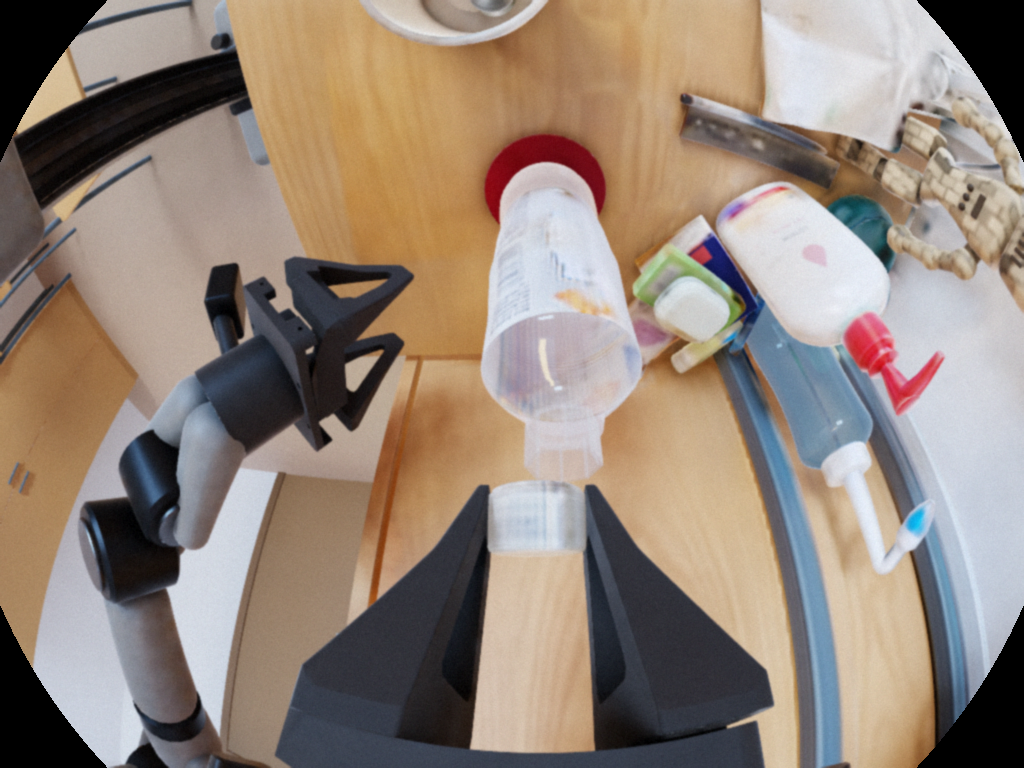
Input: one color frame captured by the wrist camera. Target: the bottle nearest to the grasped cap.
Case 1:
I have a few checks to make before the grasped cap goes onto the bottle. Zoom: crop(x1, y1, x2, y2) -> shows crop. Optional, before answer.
crop(460, 370, 690, 600)
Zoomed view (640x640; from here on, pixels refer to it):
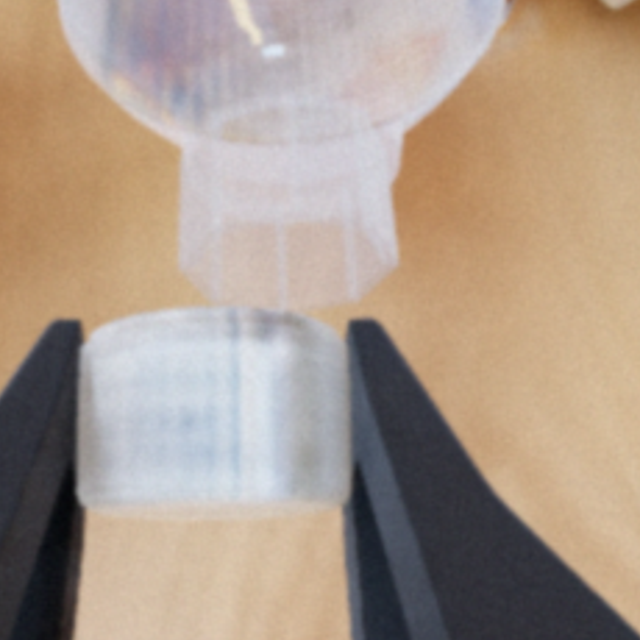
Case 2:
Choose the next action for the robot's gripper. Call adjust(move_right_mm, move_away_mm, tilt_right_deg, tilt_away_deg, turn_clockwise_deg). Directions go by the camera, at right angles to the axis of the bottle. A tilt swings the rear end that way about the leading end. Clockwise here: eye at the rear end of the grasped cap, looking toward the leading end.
adjust(8.3, -3.3, 0, -11, 0)
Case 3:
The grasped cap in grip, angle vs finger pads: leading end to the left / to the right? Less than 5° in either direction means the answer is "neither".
neither
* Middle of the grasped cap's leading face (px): (213, 336)
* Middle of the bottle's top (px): (289, 268)
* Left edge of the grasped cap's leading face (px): (90, 338)
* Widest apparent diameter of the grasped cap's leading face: 249 px
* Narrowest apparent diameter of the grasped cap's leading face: 59 px
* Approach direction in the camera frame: [0.04, -0.76, 0.65]
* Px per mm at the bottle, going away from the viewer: 4.3
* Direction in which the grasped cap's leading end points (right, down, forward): [0.01, -0.87, 0.50]
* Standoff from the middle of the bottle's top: 6.5 mm
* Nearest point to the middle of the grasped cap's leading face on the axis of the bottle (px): (291, 322)
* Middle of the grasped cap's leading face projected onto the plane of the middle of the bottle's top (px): (213, 284)
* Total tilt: 11°
